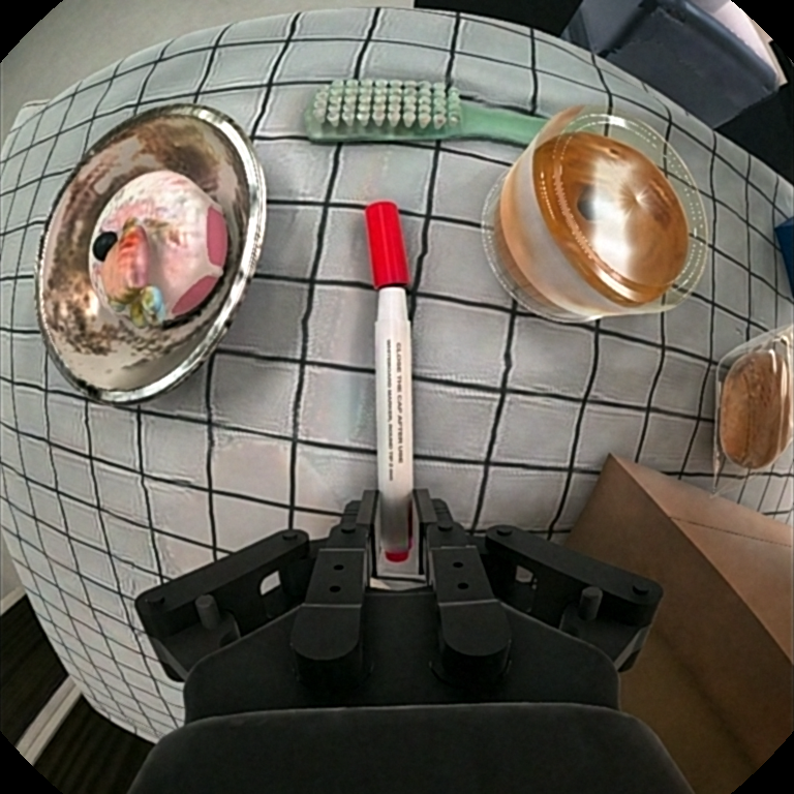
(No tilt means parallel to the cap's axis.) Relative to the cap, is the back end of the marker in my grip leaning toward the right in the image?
No
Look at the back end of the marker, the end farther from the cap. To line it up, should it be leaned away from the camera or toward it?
Away
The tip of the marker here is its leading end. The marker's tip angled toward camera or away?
away
